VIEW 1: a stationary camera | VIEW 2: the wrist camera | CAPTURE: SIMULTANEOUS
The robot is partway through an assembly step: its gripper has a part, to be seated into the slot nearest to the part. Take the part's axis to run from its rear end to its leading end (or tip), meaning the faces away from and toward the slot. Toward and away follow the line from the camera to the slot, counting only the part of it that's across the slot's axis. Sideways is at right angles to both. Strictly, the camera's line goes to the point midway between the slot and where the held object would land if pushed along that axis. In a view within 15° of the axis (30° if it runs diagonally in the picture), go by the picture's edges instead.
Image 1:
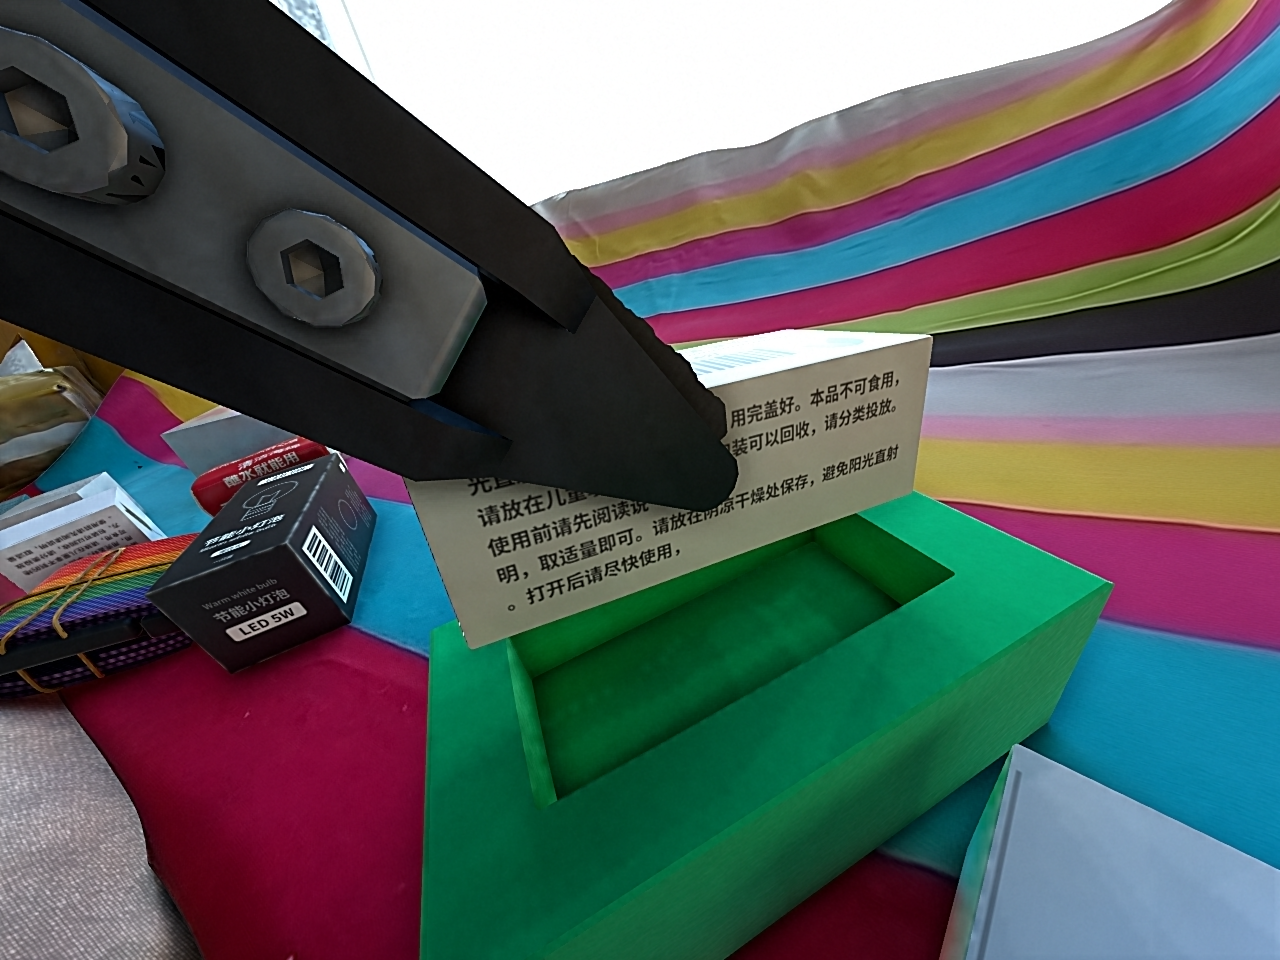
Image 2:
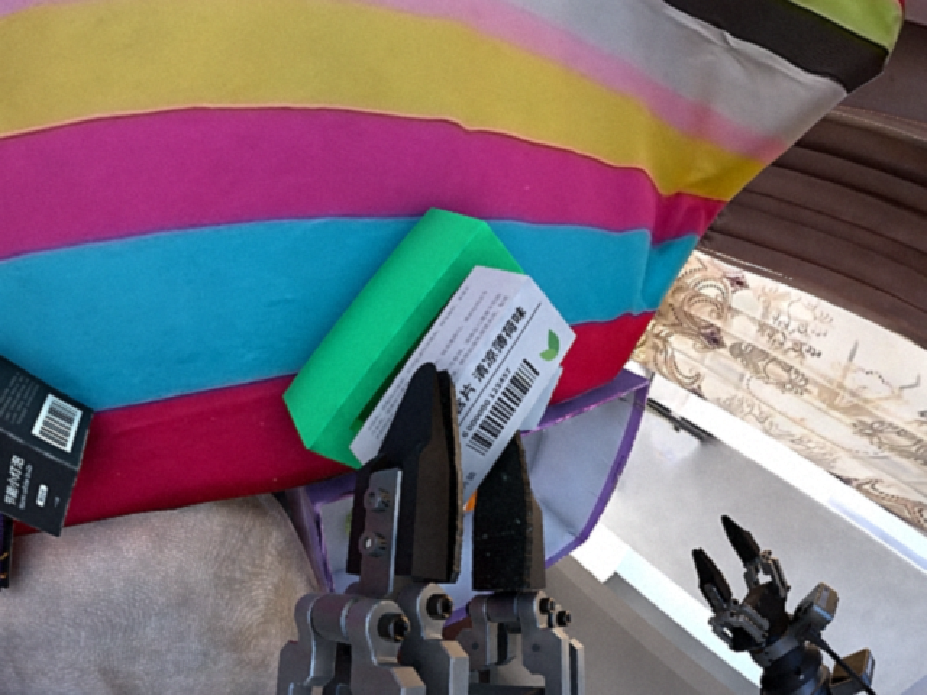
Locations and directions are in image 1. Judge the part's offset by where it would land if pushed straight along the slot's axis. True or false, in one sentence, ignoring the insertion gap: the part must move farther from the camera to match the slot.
False, it must not move farther from the camera.
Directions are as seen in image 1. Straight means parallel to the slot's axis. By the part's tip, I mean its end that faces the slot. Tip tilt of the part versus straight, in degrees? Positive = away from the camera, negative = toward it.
-7.2°
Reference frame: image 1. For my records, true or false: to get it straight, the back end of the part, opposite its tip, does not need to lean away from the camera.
True
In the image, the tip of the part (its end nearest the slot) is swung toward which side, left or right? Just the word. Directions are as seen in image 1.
left
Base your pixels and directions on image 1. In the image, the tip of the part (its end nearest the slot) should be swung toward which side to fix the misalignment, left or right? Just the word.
right
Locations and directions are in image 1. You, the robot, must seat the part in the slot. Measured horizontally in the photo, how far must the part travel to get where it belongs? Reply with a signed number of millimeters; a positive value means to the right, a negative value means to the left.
+4 mm
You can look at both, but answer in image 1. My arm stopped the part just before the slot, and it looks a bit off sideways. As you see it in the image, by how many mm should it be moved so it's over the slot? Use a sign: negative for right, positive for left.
-4 mm
